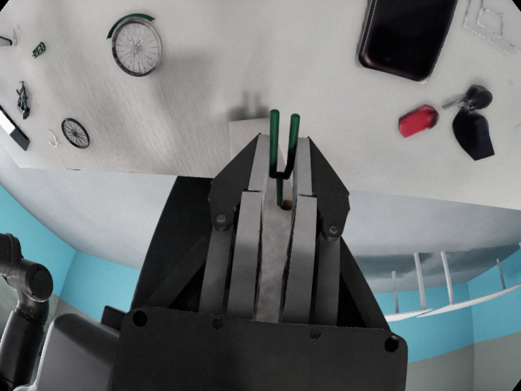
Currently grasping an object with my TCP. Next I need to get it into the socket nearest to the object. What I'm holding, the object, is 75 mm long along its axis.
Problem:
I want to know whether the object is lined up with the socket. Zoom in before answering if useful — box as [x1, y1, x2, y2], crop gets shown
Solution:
[220, 160, 320, 260]
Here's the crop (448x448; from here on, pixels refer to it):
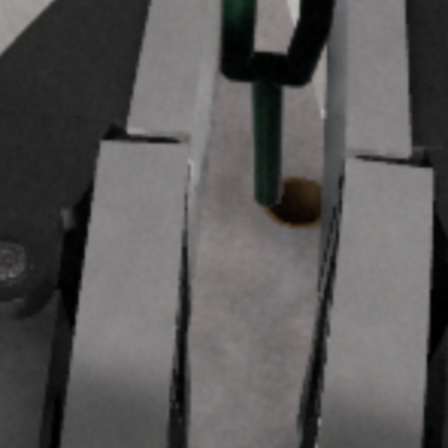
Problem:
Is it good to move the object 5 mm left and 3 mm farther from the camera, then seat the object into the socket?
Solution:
No. That move goes the wrong way. Move the object 5 mm right and 3 mm farther from the camera. Then guide it straight in.
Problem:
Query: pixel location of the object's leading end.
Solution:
(267, 198)
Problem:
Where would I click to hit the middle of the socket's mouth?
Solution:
(296, 202)
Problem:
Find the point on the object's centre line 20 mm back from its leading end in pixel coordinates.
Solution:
(273, 118)
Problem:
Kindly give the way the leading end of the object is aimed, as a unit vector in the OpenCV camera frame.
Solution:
[0.03, 0.61, 0.80]
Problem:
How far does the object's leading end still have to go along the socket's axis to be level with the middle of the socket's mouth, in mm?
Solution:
4 mm
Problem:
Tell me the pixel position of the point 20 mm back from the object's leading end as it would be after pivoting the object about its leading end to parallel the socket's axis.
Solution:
(274, 118)
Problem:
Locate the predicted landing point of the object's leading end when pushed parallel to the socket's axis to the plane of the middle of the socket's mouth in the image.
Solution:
(265, 213)
